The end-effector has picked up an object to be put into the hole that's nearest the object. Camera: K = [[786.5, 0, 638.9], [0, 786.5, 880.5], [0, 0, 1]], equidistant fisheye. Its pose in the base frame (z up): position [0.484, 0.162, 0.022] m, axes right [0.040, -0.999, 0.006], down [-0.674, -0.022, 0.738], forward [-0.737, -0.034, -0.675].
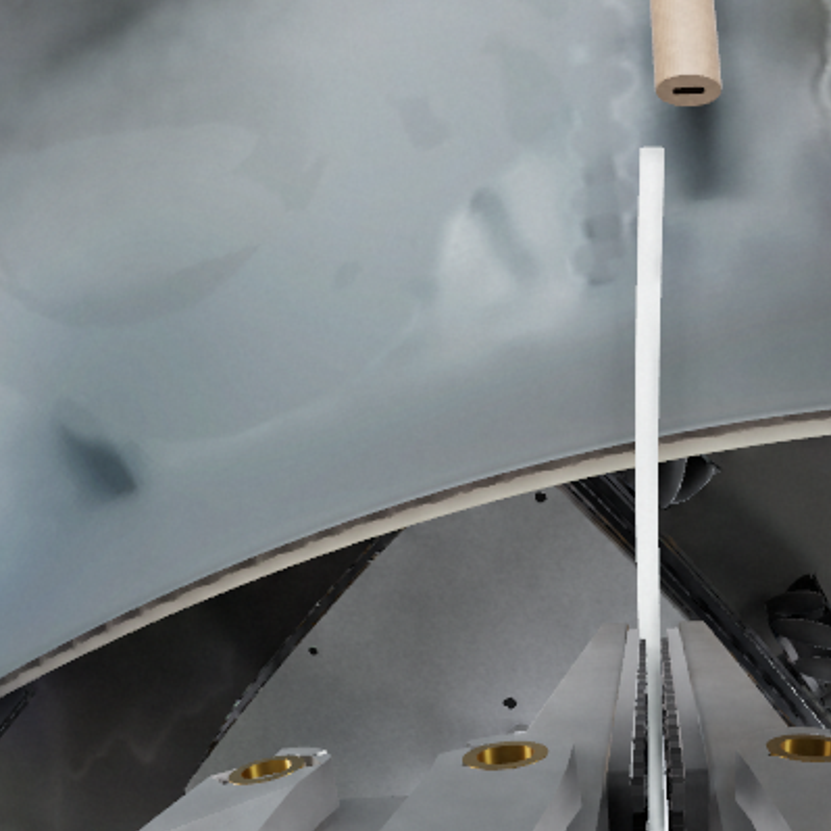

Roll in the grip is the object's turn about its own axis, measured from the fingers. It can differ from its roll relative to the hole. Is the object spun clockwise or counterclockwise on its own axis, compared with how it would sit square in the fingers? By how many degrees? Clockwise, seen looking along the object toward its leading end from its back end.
Hard to tell from this view: somewhere between 4° clockwise and 30° counterclockwise. I'd look again from closer, or from another side.
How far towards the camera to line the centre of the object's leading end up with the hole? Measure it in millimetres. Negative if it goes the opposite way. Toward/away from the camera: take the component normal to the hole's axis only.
-5
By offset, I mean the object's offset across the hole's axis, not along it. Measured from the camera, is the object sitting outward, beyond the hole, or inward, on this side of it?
Inward
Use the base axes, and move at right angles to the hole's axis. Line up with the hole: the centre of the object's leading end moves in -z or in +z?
-z
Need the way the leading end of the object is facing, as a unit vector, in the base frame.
[0.98, 0.05, -0.17]
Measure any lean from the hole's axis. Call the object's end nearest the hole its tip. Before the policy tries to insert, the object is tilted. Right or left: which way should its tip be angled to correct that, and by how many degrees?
Left, 2 degrees
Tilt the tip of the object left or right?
Left
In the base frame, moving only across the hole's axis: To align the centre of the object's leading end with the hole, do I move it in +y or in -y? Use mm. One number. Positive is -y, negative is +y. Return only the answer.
6
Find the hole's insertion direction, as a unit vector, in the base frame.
[0.90, 0.06, -0.43]
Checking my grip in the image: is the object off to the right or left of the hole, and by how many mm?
Left, 6 mm
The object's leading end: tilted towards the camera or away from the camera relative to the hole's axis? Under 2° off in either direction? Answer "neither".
towards
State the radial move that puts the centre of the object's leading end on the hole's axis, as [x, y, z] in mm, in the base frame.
[-1.5, -6.2, -4.1]
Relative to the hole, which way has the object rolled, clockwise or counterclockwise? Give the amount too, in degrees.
Hard to tell from this view: probably between 22° clockwise and 13° counterclockwise. A closer look or another angle would help.
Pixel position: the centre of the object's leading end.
(652,148)
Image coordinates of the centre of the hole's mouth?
(688,90)
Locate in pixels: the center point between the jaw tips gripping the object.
(654,687)
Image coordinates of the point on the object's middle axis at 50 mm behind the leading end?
(655,453)
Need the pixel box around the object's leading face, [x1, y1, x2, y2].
[640, 146, 664, 149]
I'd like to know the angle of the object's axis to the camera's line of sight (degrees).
74°
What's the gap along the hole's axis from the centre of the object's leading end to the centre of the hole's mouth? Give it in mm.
15 mm
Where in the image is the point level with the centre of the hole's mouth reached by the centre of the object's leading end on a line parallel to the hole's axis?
(648,76)
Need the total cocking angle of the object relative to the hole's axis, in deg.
16°
